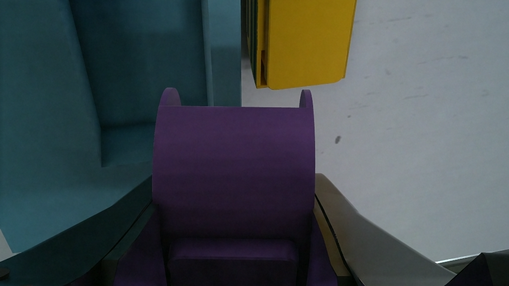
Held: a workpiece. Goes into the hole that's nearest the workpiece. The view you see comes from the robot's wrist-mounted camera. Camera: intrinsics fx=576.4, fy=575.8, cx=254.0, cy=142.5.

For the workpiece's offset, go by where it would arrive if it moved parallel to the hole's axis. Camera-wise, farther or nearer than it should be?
Farther

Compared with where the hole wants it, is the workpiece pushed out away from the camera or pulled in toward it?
Pushed out

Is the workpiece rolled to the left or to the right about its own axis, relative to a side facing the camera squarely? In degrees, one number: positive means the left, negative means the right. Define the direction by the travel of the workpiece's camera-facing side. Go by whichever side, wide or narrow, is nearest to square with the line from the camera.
3

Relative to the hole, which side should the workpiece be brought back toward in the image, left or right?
Left

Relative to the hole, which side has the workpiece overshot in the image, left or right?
Right

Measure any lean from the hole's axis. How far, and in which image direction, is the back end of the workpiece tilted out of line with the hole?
12° to the left

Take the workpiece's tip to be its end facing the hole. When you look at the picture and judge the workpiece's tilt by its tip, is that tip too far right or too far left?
The tip is too far right.

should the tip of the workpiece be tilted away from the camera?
no

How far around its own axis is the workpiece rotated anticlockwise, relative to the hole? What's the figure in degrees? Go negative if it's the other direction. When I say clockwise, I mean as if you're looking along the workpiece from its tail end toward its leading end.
0

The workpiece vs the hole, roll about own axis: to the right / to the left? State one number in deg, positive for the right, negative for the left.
0
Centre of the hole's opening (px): x=146, y=75
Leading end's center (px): x=240, y=151
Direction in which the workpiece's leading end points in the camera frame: [0.02, -0.70, 0.72]
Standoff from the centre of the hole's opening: 22.2 mm
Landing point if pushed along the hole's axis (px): x=227, y=98
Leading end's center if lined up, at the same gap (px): x=152, y=131
